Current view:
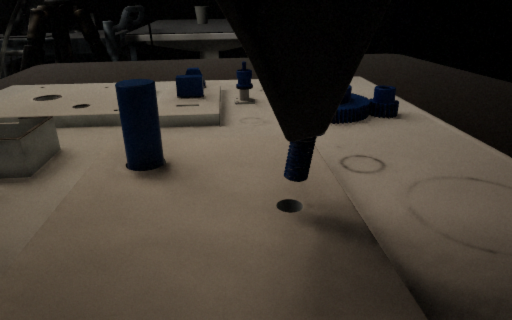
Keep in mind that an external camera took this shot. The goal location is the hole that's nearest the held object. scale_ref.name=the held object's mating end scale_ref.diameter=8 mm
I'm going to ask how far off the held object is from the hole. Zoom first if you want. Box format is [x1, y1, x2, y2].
[220, 120, 360, 260]
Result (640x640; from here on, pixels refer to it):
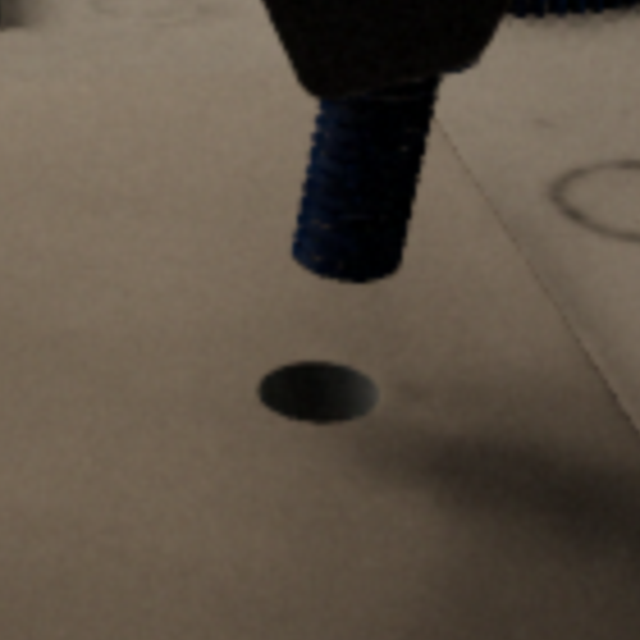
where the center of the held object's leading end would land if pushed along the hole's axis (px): (340, 405)
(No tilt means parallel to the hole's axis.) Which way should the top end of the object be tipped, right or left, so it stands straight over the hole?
It should be tipped left.
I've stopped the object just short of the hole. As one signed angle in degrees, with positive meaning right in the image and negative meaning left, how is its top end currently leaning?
8.3°
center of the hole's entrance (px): (319, 390)
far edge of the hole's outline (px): (320, 361)
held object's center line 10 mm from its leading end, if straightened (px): (350, 130)
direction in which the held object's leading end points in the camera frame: [-0.13, 0.89, 0.44]
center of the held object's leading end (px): (345, 257)
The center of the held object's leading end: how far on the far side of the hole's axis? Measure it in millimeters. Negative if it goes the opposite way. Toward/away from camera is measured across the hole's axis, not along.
-2.2
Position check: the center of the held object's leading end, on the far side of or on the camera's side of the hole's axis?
camera's side
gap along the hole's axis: 12.5 mm
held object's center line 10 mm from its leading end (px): (370, 134)
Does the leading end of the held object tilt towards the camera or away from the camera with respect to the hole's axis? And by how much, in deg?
2.2° away
